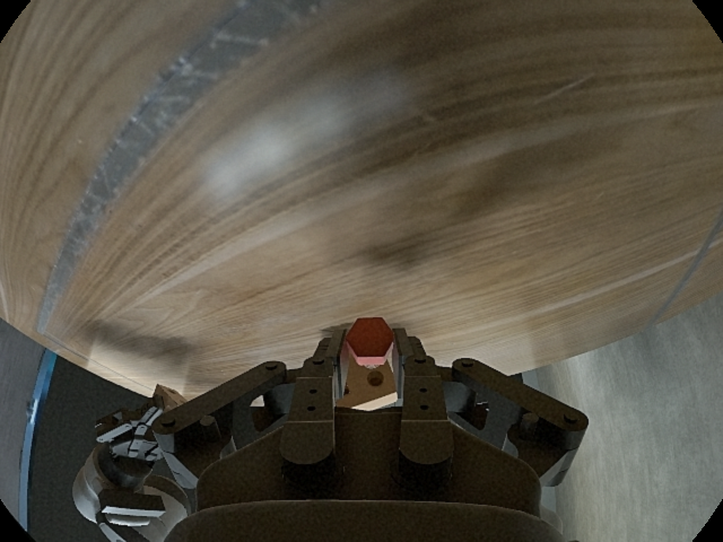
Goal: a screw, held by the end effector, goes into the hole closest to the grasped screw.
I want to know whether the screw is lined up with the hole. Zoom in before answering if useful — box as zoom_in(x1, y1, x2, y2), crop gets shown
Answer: zoom_in(320, 300, 440, 420)
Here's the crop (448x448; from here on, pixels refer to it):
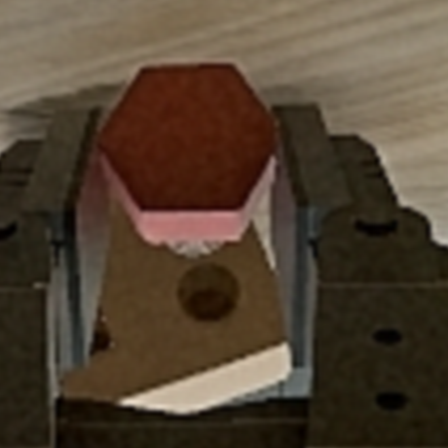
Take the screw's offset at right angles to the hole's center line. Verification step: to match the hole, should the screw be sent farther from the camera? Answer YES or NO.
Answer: YES
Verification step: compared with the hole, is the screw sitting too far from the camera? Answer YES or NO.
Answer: NO
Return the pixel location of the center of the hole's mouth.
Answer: (208, 292)
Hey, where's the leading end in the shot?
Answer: (194, 220)
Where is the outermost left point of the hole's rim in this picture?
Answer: (176, 292)
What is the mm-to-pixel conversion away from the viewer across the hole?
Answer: 4.5
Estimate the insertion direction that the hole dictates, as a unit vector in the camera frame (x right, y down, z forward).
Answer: [0.04, 0.59, 0.80]
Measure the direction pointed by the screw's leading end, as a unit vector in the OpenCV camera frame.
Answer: [0.05, 0.60, 0.80]
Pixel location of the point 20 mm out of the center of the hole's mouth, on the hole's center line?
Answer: (209, 265)
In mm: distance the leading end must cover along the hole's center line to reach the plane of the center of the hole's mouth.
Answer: Hard to tell from this far: about 40 to 64 mm. A closer look would help.
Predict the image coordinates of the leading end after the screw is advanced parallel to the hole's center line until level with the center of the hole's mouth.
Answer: (196, 310)
